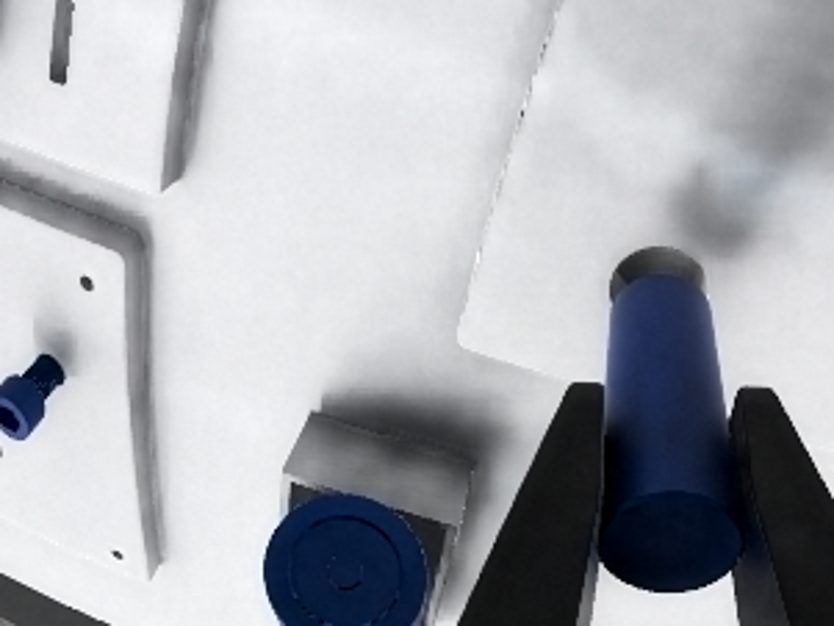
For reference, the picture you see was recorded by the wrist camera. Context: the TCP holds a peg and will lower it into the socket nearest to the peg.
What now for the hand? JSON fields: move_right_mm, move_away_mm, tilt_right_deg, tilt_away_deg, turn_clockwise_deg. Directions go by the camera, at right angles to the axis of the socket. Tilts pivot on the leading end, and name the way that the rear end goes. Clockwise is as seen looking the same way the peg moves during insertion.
{"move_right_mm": -0.1, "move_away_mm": 2.1, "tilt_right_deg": 0, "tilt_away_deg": 1, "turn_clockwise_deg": 0}
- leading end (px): (660, 318)
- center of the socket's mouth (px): (659, 290)
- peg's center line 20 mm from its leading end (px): (663, 392)
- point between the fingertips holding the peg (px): (658, 405)
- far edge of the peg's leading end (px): (662, 361)
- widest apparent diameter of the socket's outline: 98 px
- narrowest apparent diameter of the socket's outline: 85 px
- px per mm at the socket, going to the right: 5.8
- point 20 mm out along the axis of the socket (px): (661, 356)
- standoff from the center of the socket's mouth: 12.5 mm
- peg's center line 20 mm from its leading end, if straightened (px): (664, 395)
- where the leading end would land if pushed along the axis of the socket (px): (659, 280)
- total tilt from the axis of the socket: 1 degree
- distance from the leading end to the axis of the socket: 2.1 mm
